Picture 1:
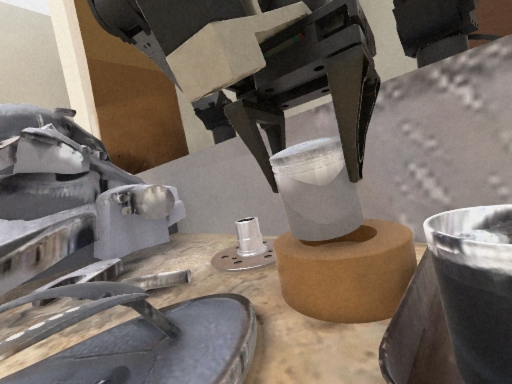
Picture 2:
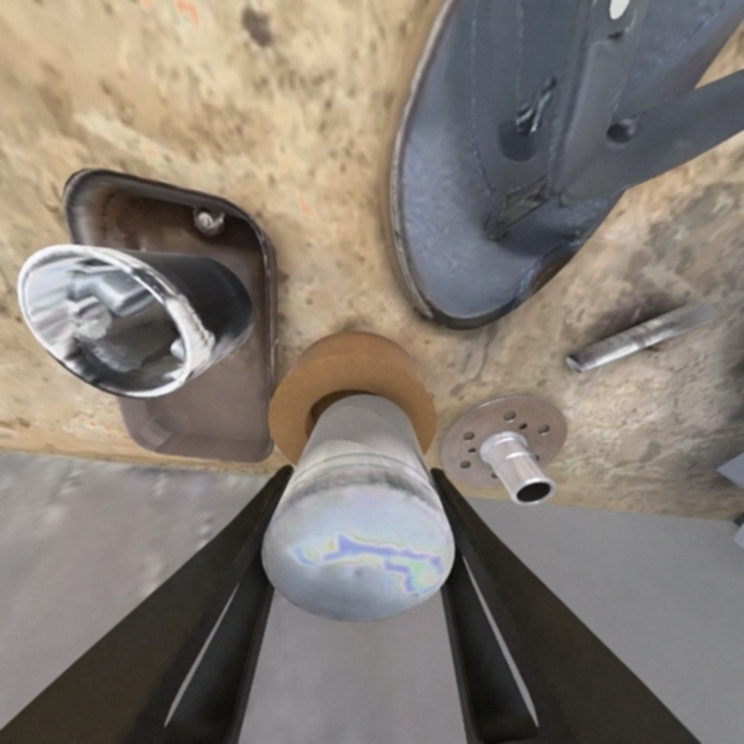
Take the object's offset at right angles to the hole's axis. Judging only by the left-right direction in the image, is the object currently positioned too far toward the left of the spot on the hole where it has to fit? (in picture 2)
No
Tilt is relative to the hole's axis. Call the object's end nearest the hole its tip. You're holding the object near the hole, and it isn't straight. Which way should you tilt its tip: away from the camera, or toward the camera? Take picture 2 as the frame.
toward
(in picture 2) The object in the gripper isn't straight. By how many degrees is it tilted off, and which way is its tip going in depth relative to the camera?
10°, tip away from the camera
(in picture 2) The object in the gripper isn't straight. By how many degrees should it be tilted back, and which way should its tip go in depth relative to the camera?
10°, tip toward the camera
